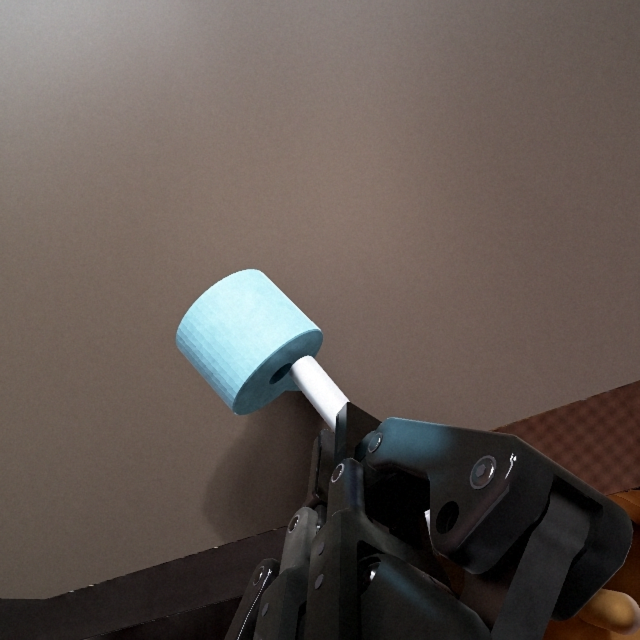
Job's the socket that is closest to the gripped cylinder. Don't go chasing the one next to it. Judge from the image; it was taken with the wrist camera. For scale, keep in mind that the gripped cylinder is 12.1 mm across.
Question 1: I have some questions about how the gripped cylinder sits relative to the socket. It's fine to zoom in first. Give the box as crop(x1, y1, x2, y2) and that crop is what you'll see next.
crop(240, 310, 370, 440)
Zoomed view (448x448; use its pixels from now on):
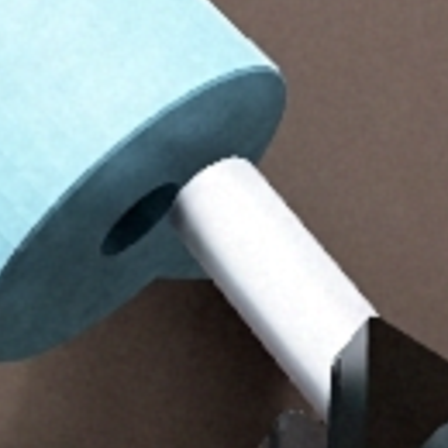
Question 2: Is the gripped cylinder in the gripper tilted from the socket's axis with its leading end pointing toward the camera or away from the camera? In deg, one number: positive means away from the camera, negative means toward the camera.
10.9
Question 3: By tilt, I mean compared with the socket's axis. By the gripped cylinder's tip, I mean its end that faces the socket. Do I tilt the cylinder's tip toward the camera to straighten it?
Yes.
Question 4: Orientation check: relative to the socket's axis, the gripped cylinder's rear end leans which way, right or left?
left
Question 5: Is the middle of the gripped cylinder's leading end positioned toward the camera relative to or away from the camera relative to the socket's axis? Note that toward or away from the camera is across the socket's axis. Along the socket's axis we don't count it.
toward
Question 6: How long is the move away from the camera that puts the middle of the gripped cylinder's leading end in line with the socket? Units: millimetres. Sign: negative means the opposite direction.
9.0
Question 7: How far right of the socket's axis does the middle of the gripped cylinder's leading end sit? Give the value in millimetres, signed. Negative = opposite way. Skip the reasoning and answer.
8.4
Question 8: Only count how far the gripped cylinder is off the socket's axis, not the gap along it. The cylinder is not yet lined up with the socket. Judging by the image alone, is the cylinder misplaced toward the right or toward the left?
Toward the right
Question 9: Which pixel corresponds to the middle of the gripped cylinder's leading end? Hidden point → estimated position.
(209, 193)
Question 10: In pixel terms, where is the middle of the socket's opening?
(139, 219)
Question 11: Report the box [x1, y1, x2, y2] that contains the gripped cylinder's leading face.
[167, 156, 250, 229]
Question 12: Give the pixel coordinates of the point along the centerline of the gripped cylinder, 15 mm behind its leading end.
(282, 282)
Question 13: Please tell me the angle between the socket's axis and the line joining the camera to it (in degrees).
72.8 degrees
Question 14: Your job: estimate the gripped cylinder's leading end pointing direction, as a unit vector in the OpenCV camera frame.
[-0.58, -0.65, 0.50]
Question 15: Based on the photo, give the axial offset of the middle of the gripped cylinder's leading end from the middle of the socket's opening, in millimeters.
6.4 mm
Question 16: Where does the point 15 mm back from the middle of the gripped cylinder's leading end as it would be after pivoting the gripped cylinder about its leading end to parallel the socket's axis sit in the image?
(294, 281)
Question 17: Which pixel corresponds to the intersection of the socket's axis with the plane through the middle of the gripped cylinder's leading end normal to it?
(173, 255)
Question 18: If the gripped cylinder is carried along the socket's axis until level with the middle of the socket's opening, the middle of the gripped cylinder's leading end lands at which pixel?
(174, 156)
